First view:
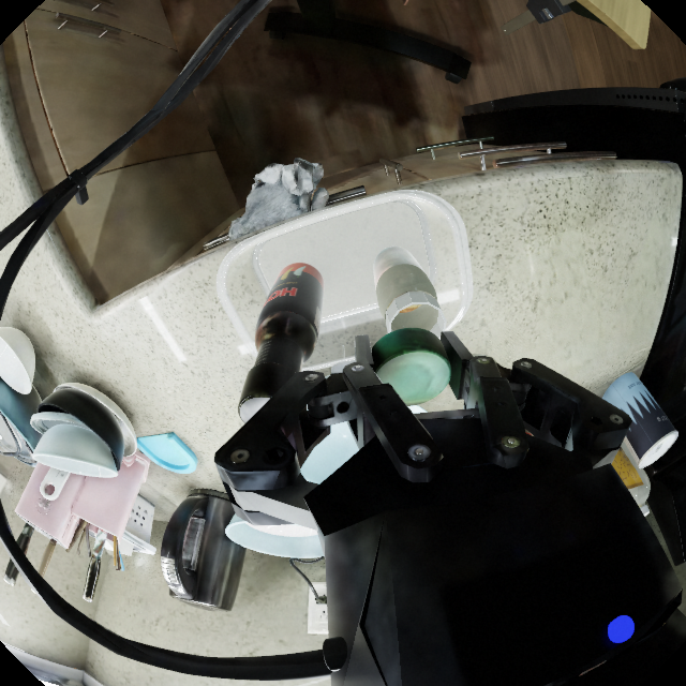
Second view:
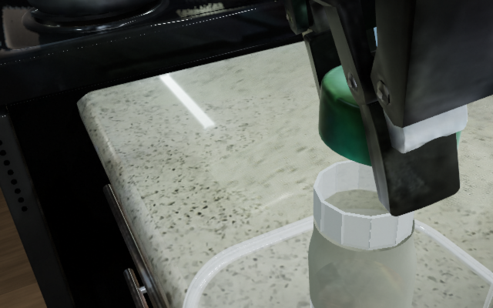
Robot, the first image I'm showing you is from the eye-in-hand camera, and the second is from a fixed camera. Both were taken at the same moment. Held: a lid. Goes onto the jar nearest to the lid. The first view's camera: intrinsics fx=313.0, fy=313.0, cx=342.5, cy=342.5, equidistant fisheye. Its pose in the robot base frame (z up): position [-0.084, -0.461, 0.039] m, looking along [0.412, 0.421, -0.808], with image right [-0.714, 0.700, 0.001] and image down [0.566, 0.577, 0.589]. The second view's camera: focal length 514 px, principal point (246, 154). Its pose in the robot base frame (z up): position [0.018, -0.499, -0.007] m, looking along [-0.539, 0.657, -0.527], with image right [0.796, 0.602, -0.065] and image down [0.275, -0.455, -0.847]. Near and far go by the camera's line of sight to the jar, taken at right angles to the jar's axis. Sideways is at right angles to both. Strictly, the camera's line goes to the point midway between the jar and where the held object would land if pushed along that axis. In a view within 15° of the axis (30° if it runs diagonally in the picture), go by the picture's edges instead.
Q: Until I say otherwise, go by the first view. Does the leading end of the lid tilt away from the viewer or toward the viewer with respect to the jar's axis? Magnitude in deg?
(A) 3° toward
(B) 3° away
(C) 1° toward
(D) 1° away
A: A
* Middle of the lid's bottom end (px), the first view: (406, 358)
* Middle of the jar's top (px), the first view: (417, 328)
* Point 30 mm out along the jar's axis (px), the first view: (428, 359)
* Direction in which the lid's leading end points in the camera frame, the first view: [-0.01, -0.63, 0.78]
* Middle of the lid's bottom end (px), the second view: (386, 136)
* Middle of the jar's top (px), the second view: (364, 186)
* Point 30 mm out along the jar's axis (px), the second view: (370, 112)
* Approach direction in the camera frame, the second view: [0.07, 0.85, 0.53]
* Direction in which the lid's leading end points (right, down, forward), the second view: [0.02, 0.86, 0.52]
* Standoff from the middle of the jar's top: 27.2 mm
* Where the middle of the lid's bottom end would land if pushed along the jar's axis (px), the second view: (380, 205)
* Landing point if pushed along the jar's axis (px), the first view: (398, 329)
